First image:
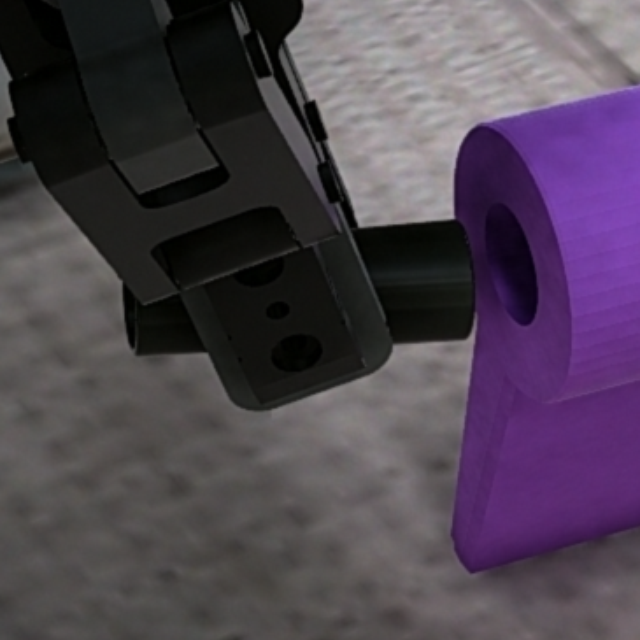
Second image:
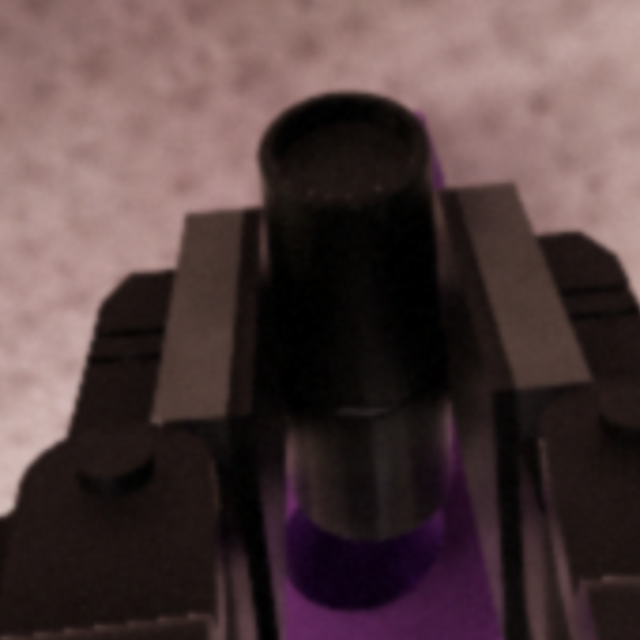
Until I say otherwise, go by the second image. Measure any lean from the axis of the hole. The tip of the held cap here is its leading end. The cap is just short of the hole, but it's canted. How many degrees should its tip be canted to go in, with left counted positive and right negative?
-11°
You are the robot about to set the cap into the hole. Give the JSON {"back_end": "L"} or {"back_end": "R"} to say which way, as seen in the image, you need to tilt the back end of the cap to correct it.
{"back_end": "L"}
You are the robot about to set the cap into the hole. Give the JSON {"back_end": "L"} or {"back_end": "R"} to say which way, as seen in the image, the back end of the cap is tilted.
{"back_end": "R"}
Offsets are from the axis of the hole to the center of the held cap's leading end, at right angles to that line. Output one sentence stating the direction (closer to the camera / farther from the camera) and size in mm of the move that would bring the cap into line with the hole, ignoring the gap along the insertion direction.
Move it 2.4 mm closer to the camera.
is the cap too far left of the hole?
no
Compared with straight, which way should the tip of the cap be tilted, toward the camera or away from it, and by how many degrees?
Toward the camera, 5°
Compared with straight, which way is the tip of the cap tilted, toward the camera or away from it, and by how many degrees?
Away from the camera, 5°
